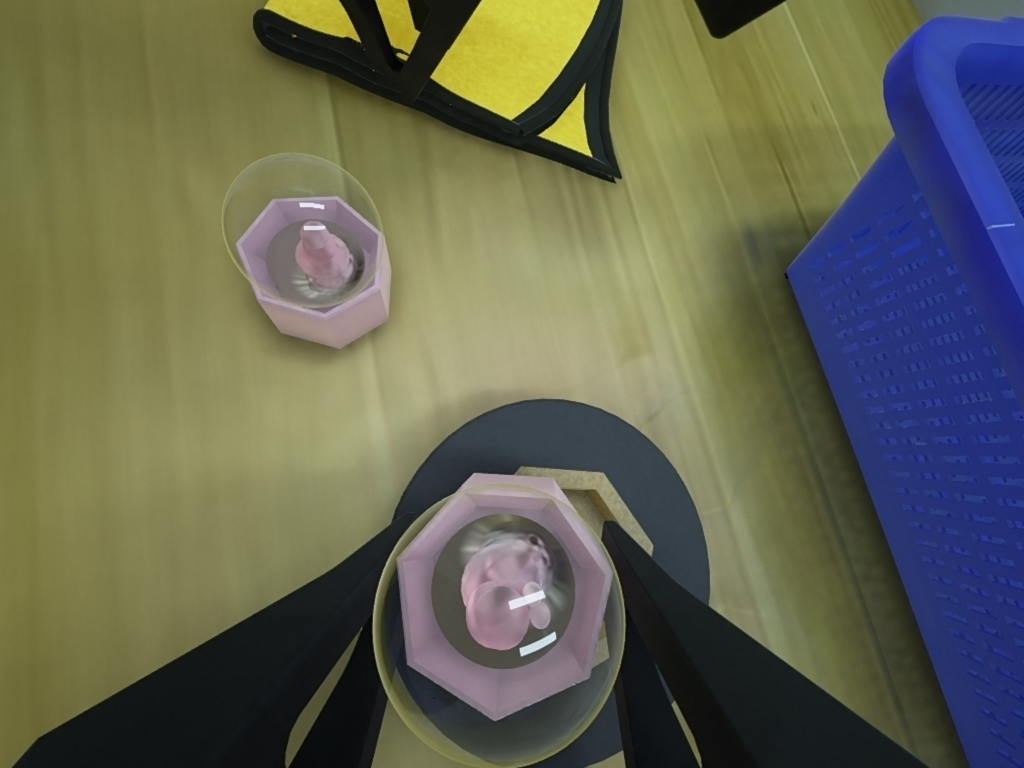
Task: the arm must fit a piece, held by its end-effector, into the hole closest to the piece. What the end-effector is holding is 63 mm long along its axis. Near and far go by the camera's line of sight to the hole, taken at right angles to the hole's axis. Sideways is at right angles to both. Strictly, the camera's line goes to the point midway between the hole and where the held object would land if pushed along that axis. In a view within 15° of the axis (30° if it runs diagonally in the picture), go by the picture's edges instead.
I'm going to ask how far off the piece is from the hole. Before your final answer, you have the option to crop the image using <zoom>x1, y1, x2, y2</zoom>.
<zoom>280, 158, 890, 768</zoom>
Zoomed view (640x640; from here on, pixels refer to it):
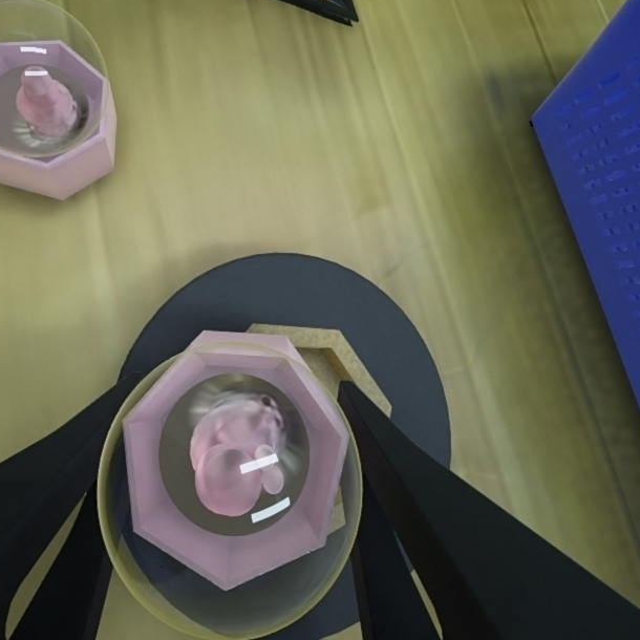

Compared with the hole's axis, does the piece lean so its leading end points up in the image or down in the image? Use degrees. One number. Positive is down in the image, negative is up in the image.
-8

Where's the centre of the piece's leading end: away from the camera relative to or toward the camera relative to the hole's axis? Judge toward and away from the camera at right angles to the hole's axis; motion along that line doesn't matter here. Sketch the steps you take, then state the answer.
Leading end at (239,423), hole at (294,429)
Gap along the axis ≈ 10.6 mm
Pushed straight in, it lands at (230,418)
Its miss has a component of 63.8 px toward the camera
Scale that way ≈ 3.4 px/mm
Offset = 63.8 / 3.4 = 18.8 mm
Answer: Toward

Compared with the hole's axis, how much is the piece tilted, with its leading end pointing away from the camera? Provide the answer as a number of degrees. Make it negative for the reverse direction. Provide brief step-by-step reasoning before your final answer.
Leading end at (239,423)
50 mm back along its center line: (231,479)
If it were straight, that would be at (314,463)
The difference has a component of 68.7 px toward the camera
At about 6.16 px/mm, that's 68.7 / 6.16 = 11.2 mm
Its rear end leans asin(11.2 / 50) = 13° that way, so its leading end points away from the camera
Answer: +13
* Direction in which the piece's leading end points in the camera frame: [0.02, 0.22, 0.98]
